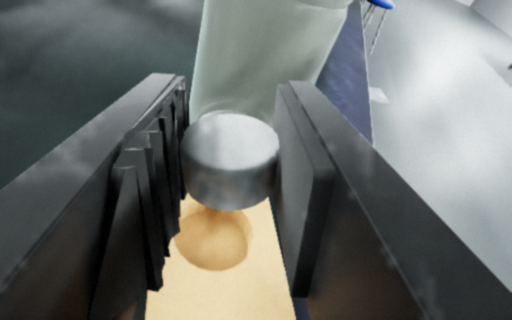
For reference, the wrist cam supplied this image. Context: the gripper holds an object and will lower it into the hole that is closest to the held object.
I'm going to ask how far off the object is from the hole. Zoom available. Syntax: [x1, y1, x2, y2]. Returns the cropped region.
[110, 80, 350, 320]
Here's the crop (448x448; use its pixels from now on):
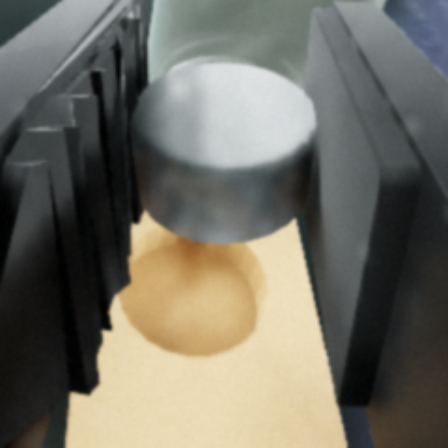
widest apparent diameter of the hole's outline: 153 px
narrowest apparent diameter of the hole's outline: 134 px
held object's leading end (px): [223, 184]
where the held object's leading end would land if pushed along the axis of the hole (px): [184, 301]
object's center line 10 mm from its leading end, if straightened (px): [240, 137]
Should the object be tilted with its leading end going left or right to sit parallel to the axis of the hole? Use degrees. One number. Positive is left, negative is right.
+13
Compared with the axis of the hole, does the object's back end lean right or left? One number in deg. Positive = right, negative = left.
-13
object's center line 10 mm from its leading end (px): [225, 130]
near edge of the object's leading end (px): [200, 247]
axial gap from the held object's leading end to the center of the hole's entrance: 34.3 mm
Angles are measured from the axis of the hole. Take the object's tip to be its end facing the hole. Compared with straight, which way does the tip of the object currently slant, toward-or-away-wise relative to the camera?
Toward the camera
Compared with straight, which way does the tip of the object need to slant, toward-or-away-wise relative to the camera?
Away from the camera
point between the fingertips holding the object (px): [227, 89]
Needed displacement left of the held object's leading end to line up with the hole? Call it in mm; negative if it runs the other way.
-0.9
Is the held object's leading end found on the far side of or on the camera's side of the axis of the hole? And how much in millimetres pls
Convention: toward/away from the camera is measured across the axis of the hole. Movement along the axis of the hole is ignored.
camera's side, 4.6 mm
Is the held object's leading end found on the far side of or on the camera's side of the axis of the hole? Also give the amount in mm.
camera's side, 4.6 mm
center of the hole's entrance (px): [195, 282]
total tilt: 14 degrees
